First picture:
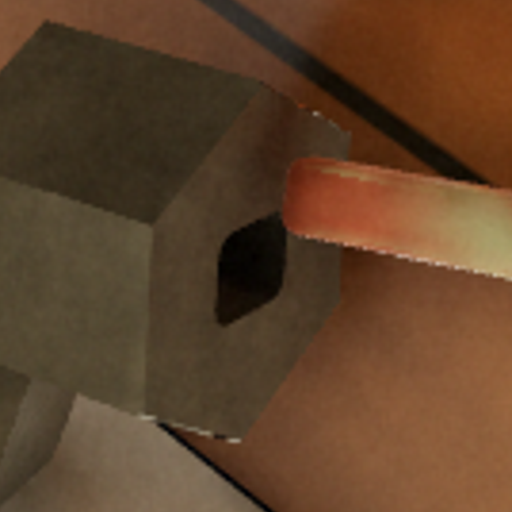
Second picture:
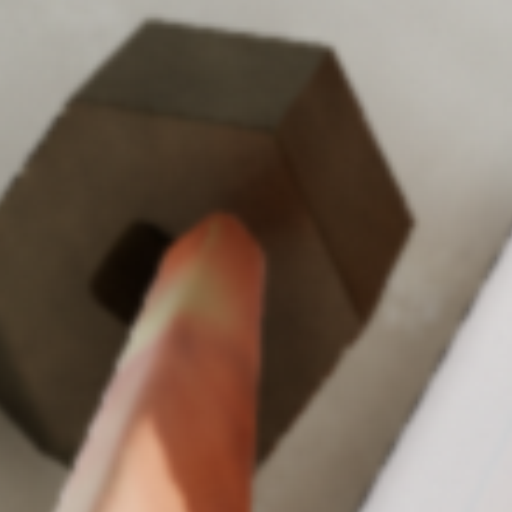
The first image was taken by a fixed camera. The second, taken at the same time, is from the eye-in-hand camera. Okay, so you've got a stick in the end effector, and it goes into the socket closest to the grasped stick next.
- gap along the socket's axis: 2.3 mm
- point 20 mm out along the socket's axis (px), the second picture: (90, 388)
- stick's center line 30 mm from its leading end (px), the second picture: (178, 427)
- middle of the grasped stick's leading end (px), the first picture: (290, 192)
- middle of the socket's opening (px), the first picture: (252, 267)
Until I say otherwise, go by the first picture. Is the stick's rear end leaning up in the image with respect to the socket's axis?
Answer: yes
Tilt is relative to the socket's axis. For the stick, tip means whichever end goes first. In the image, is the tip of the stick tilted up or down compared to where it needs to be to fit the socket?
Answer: down
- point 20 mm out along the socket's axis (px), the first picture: (440, 329)
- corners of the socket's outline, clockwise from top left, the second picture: (136, 210), (238, 290), (181, 369), (80, 289)
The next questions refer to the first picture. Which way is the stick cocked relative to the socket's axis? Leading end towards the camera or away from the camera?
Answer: towards
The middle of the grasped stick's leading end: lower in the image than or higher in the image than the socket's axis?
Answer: higher
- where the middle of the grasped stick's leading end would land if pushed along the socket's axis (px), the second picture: (224, 238)
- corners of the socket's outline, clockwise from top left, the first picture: (219, 238), (288, 204), (283, 295), (214, 332)
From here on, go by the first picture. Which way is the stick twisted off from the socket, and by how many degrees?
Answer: Clockwise, 15°
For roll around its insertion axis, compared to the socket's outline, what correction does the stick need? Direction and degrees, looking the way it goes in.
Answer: Counterclockwise 15°
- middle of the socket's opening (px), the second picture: (158, 290)
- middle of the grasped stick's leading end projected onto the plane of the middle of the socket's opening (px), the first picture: (269, 185)
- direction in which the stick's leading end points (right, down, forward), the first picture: [-0.94, -0.15, 0.32]
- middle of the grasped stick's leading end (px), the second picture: (217, 248)
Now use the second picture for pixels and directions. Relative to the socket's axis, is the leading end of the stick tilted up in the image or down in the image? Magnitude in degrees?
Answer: up, 3 degrees
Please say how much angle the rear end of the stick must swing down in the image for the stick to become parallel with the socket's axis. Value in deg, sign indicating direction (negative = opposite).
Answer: -3
